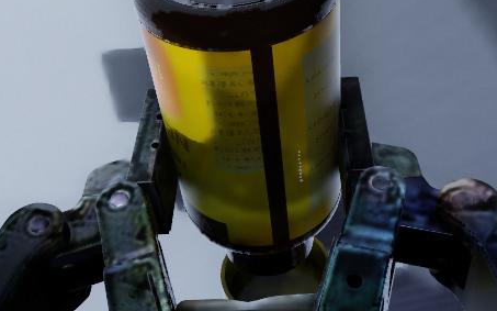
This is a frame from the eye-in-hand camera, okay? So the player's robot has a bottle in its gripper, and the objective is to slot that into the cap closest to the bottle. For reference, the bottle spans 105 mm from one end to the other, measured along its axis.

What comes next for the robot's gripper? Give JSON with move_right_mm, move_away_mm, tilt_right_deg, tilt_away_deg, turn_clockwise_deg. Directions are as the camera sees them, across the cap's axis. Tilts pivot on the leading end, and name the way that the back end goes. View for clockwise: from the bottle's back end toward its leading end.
{"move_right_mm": 0.8, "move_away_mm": -0.4, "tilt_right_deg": -1, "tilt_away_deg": 2, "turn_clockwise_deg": 0}
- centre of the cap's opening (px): [275, 268]
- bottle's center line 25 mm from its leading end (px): [262, 188]
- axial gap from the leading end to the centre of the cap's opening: 17 mm
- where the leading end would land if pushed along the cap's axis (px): [273, 268]
